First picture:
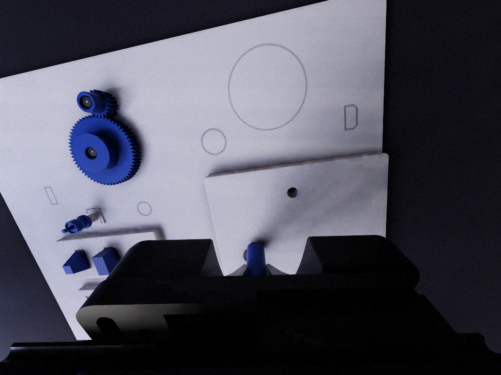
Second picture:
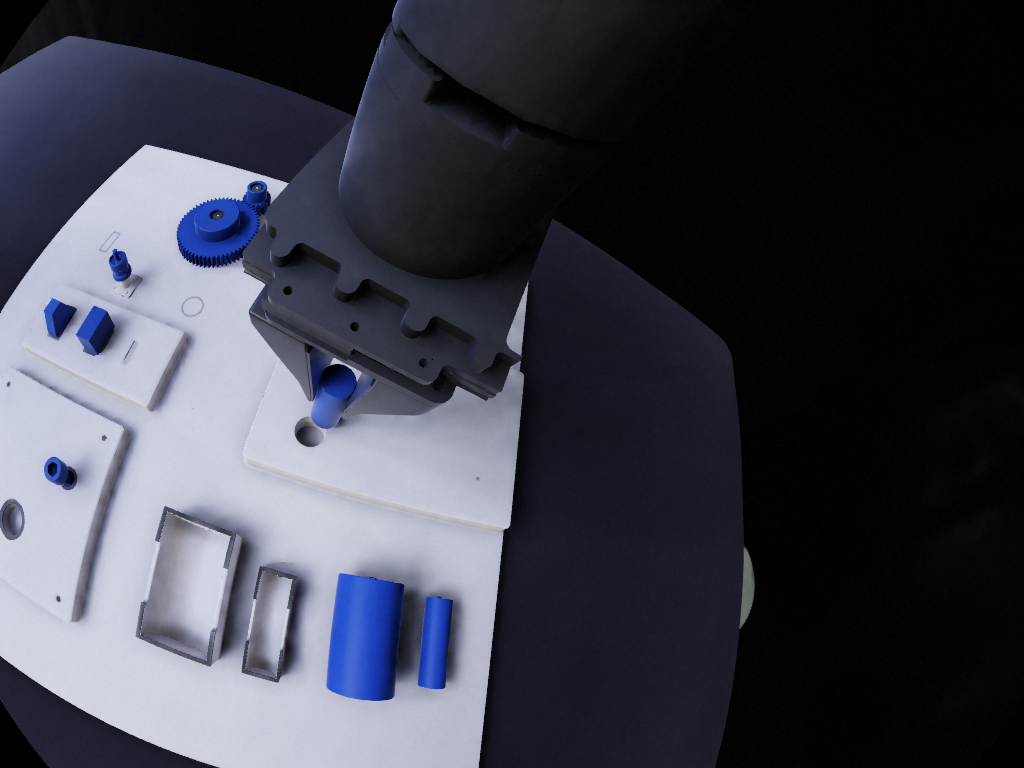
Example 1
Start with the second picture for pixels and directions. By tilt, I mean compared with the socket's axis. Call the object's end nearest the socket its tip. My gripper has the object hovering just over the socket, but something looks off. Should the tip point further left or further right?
Further right.

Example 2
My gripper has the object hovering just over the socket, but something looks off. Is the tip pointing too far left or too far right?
Too far left.

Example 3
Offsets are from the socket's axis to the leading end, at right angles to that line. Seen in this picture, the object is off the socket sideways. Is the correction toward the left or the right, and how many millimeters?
Toward the left, 7.2 mm

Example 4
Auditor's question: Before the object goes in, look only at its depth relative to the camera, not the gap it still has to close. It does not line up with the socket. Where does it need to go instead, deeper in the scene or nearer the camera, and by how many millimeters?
Nearer the camera, 8.9 mm

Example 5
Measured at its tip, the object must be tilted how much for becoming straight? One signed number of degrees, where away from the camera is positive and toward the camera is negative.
-5°

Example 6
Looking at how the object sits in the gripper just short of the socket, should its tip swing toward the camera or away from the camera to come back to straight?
Its tip should swing 5° toward the camera.
